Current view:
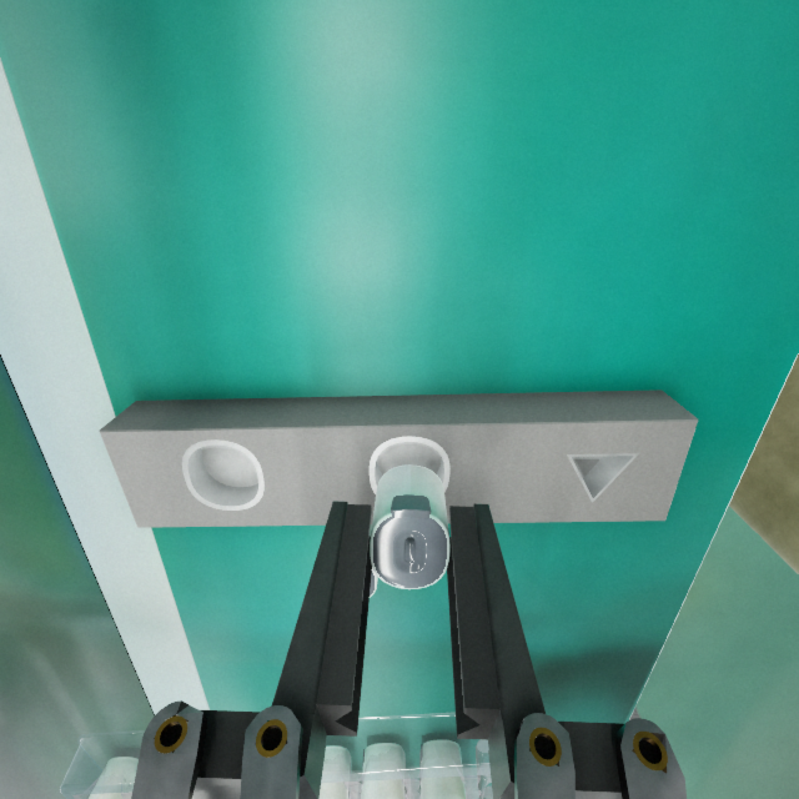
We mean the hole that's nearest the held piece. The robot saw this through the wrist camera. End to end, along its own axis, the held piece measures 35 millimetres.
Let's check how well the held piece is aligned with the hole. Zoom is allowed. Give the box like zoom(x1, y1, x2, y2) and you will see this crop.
zoom(280, 370, 530, 620)
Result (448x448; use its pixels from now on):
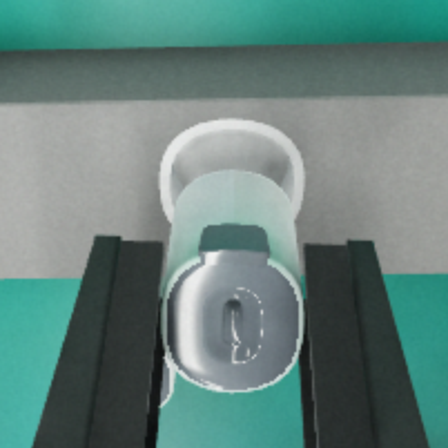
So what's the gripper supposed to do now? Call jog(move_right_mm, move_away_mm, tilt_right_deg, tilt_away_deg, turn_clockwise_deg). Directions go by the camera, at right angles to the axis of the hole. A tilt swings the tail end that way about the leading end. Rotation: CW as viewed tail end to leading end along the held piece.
jog(-0.1, -4.9, 1, 12, 0)
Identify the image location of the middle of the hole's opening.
(231, 186)
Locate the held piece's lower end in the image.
(233, 232)
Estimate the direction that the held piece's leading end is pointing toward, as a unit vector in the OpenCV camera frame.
[0.03, -0.25, 0.97]
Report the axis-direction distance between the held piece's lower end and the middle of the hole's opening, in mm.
10.3
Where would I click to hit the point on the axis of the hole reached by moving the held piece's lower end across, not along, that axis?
(232, 214)
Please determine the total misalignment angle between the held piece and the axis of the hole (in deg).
12
